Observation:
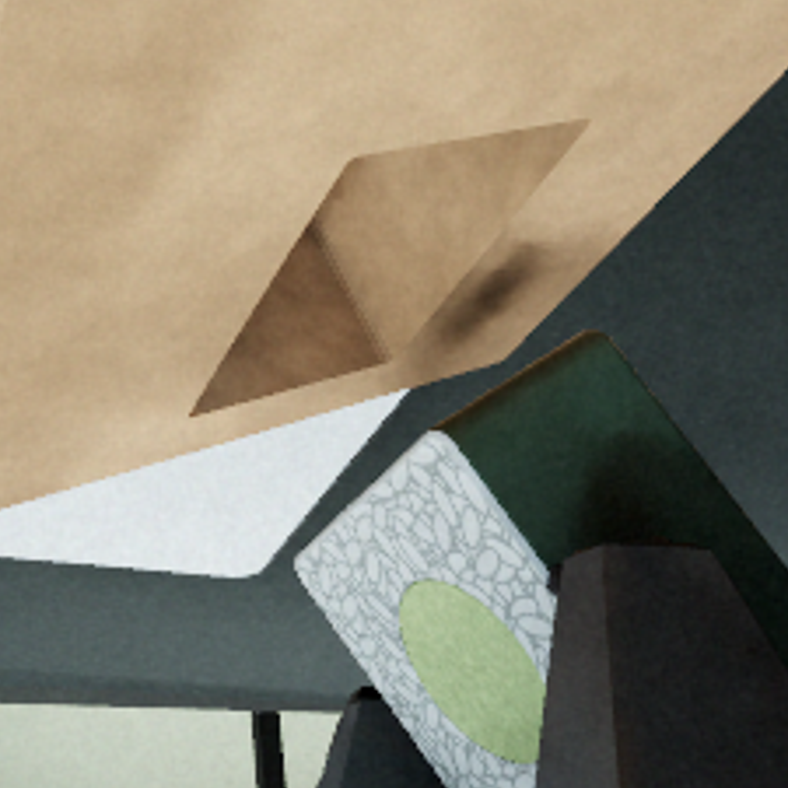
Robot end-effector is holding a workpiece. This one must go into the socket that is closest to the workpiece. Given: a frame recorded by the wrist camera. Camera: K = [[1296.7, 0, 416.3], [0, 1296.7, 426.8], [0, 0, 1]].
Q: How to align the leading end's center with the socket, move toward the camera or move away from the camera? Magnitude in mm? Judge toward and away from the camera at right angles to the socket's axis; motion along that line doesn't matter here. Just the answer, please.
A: 11.4 mm toward
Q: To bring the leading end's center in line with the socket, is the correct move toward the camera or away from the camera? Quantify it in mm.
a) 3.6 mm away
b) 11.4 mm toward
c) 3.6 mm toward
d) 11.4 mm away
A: b
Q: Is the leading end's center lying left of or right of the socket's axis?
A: Left
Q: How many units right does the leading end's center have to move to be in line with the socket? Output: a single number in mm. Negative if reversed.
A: 2.6
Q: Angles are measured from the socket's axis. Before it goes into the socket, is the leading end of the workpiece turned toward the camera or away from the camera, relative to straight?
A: toward
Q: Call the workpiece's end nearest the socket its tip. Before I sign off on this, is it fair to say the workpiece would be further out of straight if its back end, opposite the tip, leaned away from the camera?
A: Yes
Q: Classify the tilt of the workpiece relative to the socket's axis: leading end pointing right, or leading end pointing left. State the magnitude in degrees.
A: 8 deg left
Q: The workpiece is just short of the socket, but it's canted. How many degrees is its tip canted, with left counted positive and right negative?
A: +8°
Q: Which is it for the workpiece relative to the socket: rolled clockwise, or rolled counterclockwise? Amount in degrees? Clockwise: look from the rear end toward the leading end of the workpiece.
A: 4 deg counterclockwise
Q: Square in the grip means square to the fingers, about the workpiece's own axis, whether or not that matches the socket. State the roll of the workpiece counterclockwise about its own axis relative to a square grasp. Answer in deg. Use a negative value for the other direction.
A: 4
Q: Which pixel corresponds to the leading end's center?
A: (431, 449)
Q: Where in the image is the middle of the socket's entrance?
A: (375, 280)
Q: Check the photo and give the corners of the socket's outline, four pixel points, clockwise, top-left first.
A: (346, 157), (598, 116), (393, 361), (185, 419)
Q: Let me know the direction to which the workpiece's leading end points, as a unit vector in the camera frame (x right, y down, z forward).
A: [-0.58, -0.81, 0.10]
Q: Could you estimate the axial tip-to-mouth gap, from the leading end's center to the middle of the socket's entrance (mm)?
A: 13.2
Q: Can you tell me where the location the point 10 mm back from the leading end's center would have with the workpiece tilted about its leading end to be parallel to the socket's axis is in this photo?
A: (480, 543)
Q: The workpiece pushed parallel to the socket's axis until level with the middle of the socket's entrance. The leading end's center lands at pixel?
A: (369, 330)
